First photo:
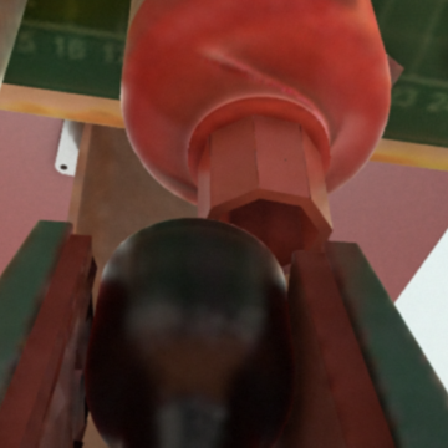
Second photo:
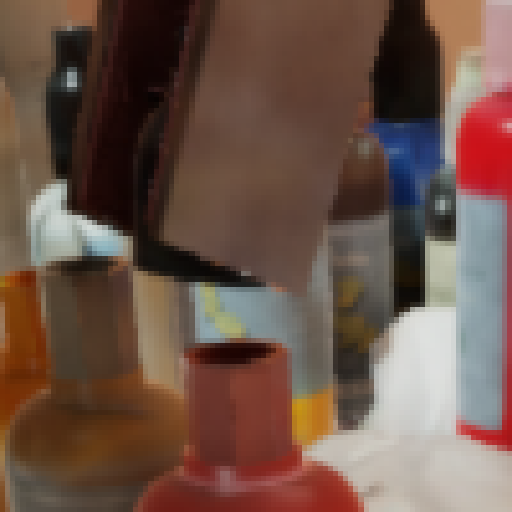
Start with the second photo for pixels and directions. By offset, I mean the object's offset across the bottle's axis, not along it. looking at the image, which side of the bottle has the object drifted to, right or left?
left
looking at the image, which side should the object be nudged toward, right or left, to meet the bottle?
right
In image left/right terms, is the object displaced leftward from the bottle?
Yes
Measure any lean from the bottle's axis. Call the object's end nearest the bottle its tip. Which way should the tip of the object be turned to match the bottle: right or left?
Right
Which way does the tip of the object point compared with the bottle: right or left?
Left
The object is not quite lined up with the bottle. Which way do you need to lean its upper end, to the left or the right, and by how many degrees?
To the left, 10.3°
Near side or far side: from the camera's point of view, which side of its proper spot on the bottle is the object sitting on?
Far side
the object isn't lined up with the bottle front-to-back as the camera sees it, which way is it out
back, away from the camera
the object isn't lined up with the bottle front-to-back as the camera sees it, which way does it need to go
forward, toward the camera
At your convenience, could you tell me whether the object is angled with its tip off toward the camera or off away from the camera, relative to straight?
Toward
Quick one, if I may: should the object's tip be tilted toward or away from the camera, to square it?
Away
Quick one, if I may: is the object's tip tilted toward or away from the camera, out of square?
Toward
